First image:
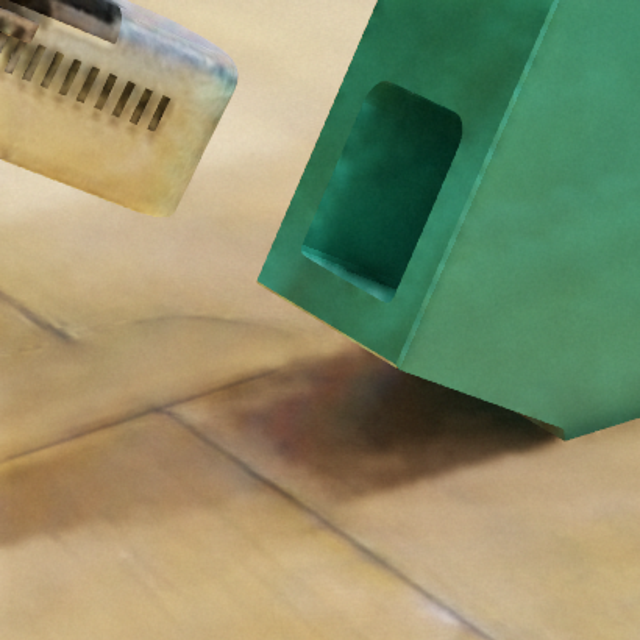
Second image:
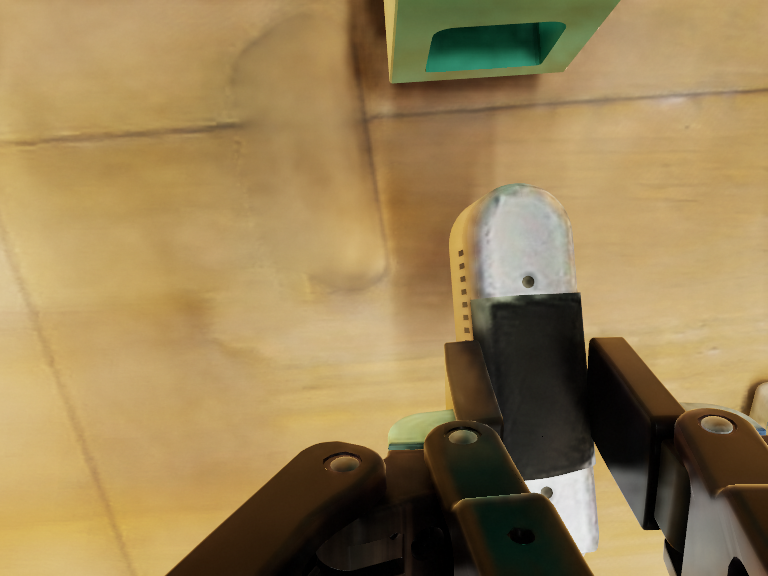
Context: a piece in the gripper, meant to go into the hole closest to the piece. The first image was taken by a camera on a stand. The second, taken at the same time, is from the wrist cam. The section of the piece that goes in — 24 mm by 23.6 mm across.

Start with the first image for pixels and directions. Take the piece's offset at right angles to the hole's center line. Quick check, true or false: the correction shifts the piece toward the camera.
False
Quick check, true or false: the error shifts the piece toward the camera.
True
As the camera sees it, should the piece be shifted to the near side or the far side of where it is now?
the far side
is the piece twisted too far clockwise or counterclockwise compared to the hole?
clockwise
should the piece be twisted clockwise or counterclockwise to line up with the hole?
counterclockwise
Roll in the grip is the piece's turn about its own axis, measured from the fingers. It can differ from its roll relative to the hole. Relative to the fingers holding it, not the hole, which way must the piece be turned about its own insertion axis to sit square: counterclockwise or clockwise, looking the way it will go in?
Counterclockwise
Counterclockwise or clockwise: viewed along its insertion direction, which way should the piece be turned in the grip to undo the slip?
It should be turned counterclockwise in the grip.
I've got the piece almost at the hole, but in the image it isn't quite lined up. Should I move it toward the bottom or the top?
top
